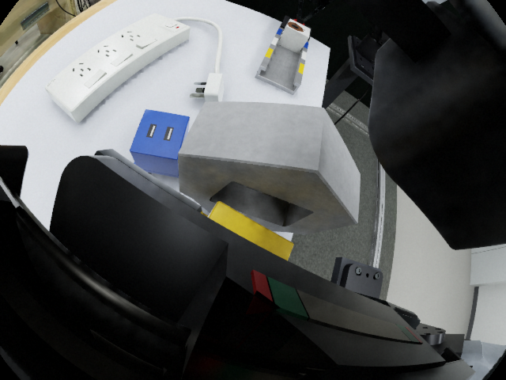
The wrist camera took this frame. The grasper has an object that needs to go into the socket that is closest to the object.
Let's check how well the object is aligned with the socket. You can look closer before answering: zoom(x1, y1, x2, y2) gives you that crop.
zoom(140, 140, 340, 340)
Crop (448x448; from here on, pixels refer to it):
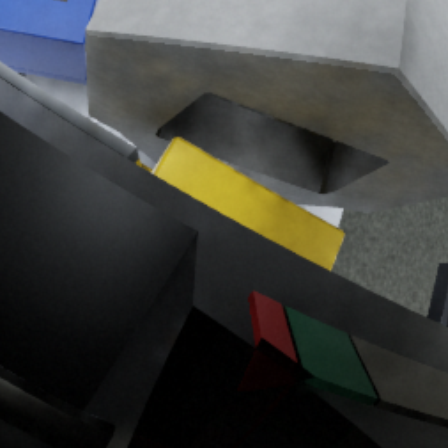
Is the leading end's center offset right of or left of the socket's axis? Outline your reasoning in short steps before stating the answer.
Leading end at [235, 201], socket at [268, 151]
Gap along the axis ≈ 13.8 mm
Pushed straight in, it lands at [249, 151]
Its miss has a component of 18.7 px left
Scale that way ≈ 3.85 px/mm
Offset = 18.7 / 3.85 = 4.9 mm
Final answer: Left
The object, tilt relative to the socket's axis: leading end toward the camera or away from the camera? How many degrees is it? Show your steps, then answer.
If it were straight, the object would be seen about 79° from end-on
It's seen about 74° from end-on
Its back end leans 79 - 74 = 5° toward the camera, so its leading end points away from the camera
Final answer: Away, 5°
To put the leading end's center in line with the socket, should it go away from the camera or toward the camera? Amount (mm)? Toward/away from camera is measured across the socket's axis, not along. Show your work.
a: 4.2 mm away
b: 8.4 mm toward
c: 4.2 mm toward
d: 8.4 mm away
Leading end at [235, 201], socket at [268, 151]
Gap along the axis ≈ 13.8 mm
Pushed straight in, it lands at [249, 151]
Its miss has a component of 4.8 px away from the camera
Scale that way ≈ 1.15 px/mm
Offset = 4.8 / 1.15 = 4.2 mm
Final answer: c
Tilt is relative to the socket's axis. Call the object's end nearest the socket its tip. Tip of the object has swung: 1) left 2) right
2
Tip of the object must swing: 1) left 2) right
1
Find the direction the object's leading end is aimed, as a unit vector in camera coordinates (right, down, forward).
[0.41, -0.79, 0.45]
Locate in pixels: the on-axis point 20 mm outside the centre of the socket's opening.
[248, 227]
